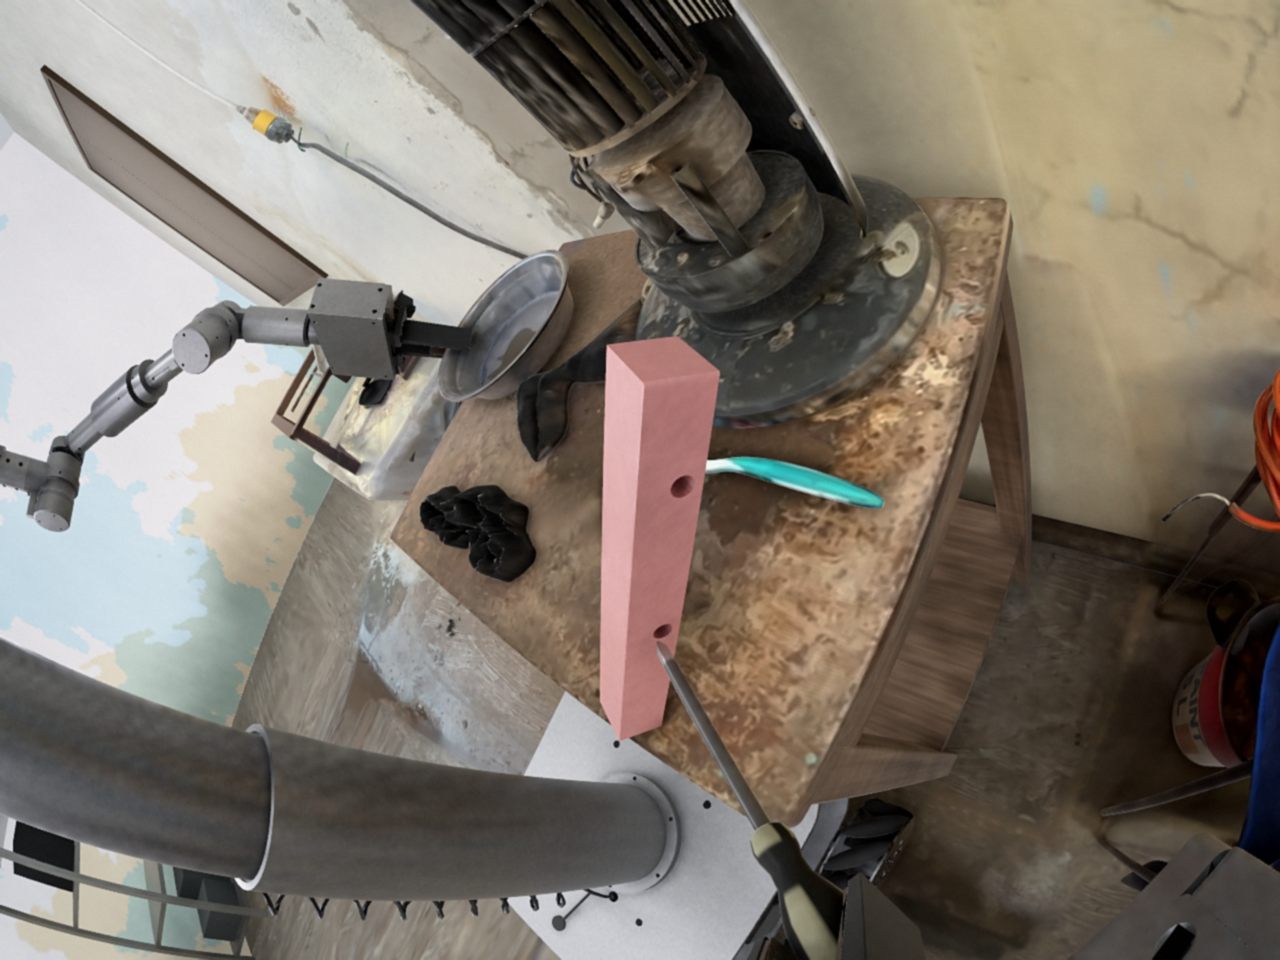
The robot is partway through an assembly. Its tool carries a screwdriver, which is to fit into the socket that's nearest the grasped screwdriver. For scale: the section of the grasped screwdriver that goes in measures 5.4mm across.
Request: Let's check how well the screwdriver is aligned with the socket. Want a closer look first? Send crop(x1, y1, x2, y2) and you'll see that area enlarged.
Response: crop(610, 610, 710, 710)
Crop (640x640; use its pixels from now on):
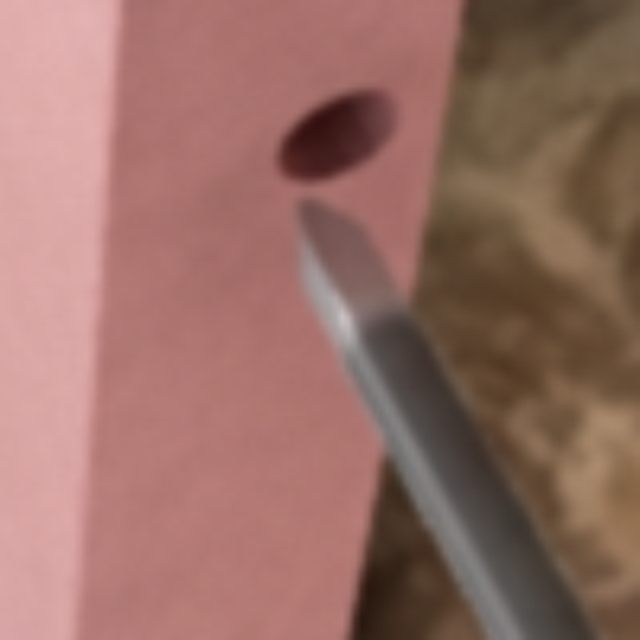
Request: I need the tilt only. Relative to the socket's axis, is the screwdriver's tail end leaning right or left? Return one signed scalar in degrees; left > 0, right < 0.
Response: 1
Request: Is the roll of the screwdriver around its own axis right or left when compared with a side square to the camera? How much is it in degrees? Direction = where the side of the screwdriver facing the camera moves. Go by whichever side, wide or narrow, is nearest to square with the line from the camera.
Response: Can't tell exactly from this view: somewhere between 6° right and 41° right. I'd look again from closer, or from another side.
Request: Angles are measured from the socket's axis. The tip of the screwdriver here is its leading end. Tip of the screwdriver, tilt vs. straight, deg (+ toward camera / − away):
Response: -13°
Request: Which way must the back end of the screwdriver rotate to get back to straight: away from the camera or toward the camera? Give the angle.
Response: Away from the camera, 13°
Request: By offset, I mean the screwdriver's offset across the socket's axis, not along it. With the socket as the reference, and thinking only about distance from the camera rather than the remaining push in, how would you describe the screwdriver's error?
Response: Closer to the camera than the target
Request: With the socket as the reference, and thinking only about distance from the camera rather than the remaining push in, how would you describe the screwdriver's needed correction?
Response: Further from the camera
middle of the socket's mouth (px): x=339, y=136
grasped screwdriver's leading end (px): x=303, y=202
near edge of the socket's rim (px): x=320, y=104
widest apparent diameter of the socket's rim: 137 px
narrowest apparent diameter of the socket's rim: 70 px
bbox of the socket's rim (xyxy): [276, 90, 401, 182]
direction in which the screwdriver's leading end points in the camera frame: [-0.32, -0.42, 0.85]
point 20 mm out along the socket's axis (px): x=480, y=371
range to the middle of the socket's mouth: 23.7 cm
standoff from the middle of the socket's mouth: 6.2 mm
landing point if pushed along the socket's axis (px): x=262, y=130
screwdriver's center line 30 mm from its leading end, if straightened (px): x=525, y=578
